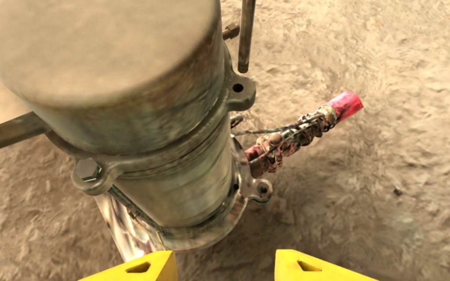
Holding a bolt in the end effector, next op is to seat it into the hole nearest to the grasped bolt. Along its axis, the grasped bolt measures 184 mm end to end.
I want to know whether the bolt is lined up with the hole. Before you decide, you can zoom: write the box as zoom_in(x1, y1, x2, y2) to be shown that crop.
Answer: zoom_in(190, 20, 300, 130)
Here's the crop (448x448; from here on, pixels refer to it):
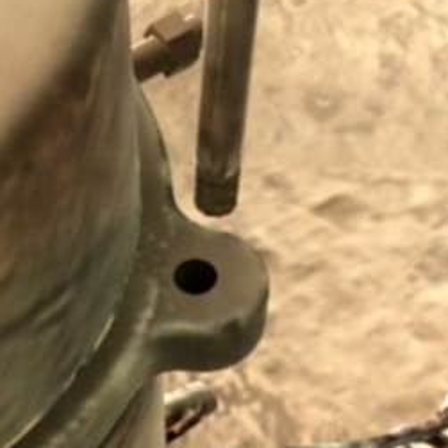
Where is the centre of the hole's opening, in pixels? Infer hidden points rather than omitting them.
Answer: (195, 277)
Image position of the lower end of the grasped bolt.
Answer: (215, 203)
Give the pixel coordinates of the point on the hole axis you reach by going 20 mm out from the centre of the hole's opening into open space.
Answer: (197, 175)
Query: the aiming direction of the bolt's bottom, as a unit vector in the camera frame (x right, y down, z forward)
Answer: [-0.01, 0.47, 0.88]
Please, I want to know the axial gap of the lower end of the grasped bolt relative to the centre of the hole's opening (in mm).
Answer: 15.7
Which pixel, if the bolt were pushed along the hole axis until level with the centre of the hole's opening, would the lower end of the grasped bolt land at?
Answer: (212, 281)
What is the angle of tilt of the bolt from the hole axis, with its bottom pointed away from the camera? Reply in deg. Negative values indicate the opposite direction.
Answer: -2
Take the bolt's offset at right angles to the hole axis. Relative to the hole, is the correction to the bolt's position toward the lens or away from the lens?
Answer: Away from the lens
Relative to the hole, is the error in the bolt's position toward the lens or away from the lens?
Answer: Toward the lens
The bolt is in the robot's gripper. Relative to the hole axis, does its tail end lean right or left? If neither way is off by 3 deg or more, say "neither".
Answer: neither
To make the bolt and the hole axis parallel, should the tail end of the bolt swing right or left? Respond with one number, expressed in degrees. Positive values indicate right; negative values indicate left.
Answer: -2
